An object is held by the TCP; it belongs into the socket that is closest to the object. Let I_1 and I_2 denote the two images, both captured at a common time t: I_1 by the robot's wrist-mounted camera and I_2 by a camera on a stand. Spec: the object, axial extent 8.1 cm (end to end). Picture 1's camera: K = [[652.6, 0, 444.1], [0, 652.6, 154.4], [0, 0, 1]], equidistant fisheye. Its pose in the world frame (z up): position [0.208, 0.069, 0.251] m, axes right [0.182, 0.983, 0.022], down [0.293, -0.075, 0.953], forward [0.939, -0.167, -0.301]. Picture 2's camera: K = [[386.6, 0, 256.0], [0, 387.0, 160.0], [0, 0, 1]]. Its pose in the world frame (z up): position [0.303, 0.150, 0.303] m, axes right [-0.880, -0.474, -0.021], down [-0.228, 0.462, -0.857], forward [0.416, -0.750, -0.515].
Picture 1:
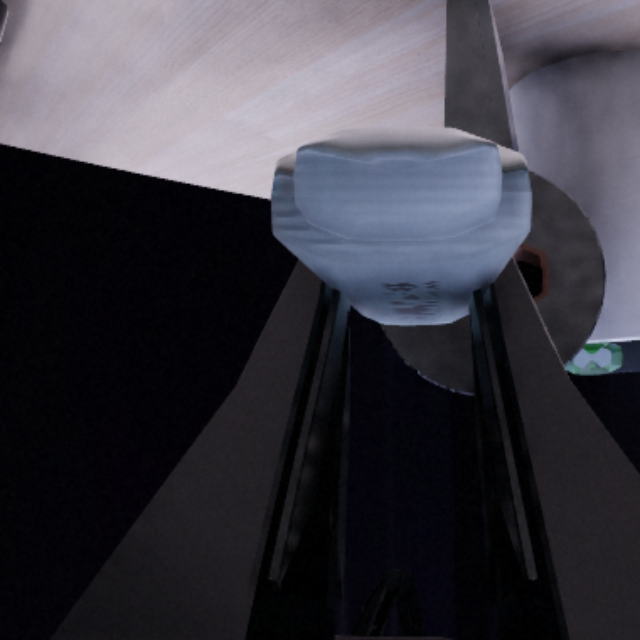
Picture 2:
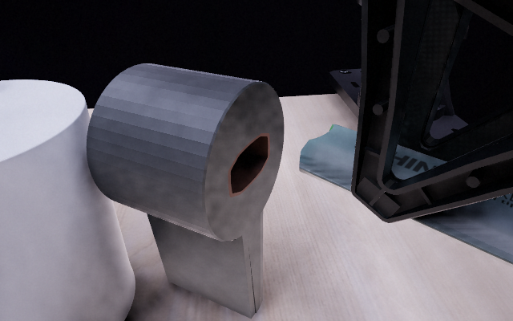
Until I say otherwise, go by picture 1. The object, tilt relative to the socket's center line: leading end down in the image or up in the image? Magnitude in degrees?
2 degrees down
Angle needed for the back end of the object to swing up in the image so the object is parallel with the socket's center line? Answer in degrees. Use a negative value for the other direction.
-2
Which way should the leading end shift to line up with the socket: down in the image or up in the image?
up
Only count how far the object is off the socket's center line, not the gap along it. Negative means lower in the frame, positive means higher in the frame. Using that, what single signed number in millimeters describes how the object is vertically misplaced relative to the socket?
-5 mm
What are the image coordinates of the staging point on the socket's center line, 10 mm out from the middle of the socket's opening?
(480, 272)
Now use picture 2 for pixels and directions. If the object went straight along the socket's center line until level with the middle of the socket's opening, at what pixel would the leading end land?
(267, 135)
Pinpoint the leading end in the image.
(319, 147)
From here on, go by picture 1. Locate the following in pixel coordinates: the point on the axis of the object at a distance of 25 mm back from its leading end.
(412, 275)
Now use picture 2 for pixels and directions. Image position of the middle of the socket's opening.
(250, 163)
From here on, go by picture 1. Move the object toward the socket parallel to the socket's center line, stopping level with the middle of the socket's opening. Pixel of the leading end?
(434, 301)
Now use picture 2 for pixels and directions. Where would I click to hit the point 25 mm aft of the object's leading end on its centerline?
(389, 174)
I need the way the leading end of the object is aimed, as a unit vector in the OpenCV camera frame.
[-0.76, -0.35, 0.54]
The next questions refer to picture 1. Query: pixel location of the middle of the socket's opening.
(486, 277)
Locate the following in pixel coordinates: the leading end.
(415, 294)
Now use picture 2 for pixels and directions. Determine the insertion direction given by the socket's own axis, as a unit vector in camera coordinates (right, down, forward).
[-0.88, -0.23, 0.42]
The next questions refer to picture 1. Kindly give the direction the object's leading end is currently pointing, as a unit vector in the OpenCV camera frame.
[-0.02, 0.34, 0.94]
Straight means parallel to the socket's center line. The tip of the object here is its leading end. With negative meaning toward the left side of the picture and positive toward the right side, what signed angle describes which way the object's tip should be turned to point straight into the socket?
+12°
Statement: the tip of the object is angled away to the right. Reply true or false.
false
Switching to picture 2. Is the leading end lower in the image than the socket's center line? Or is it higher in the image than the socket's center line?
higher
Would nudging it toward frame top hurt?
Yes
